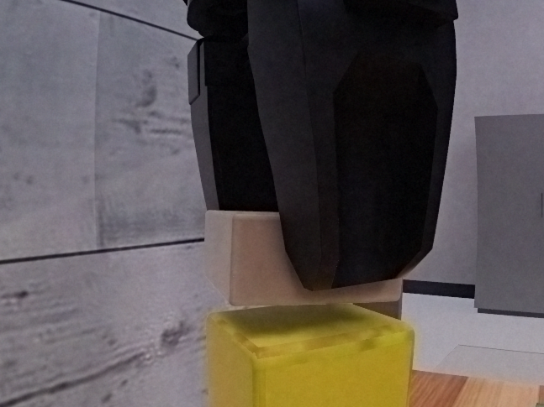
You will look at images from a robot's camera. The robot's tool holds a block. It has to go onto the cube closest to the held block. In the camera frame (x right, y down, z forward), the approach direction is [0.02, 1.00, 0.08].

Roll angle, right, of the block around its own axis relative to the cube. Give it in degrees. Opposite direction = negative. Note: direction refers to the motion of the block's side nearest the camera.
-6

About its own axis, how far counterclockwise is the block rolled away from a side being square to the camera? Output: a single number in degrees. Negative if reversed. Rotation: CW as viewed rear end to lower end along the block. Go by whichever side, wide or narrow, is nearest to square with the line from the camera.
20

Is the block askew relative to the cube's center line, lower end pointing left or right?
left

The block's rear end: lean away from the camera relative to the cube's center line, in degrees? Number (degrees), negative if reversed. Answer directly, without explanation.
1

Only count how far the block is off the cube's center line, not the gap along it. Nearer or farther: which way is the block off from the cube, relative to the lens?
Farther

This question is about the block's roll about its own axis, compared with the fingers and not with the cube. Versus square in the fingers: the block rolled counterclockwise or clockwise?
clockwise

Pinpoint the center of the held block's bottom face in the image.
[292, 288]

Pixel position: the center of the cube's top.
[304, 316]

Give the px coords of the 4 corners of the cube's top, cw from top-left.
[206, 308], [335, 294], [418, 323], [255, 351]

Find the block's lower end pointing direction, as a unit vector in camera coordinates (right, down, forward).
[-0.04, 1.00, 0.06]

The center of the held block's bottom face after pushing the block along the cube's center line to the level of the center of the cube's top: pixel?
[292, 311]
